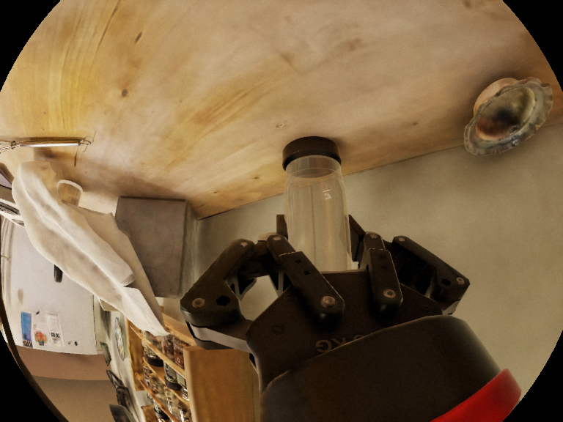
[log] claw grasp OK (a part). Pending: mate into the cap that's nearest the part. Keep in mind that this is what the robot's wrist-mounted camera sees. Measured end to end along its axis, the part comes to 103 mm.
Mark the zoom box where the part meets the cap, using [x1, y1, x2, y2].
[200, 80, 400, 280]
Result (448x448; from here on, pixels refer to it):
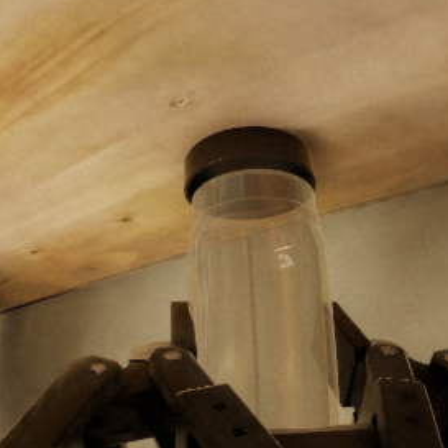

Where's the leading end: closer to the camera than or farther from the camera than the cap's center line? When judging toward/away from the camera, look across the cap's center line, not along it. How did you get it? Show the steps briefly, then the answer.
Leading end at (253, 201), cap at (250, 191)
Gap along the axis ≈ 7.7 mm
Pushed straight in, it lands at (251, 183)
Its miss has a component of 8.1 px closer to the camera
Scale that way ≈ 1.33 px/mm
Offset = 8.1 / 1.33 = 6.1 mm
So: Closer

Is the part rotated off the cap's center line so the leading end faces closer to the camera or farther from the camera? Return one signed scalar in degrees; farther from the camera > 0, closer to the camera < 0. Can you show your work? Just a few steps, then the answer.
If it were straight, the part would be seen about 62° from end-on
It's seen about 62° from end-on
Its rear end leans 62 - 62 = 0°
So: 0

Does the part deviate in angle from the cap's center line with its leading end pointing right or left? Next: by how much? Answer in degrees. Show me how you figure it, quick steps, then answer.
Leading end at (253, 201)
50 mm back along its center line: (261, 337)
If it were straight, that would be at (263, 337)
The difference has a component of 1.7 px left
At about 3.04 px/mm, that's 1.7 / 3.04 = 0.6 mm
Its rear end leans asin(0.6 / 50) = 1° that way, so its leading end points right
So: Right, 1°
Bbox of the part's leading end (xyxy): [191, 168, 314, 227]
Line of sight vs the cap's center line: 60°
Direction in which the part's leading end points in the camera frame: [-0.01, -0.96, 0.30]
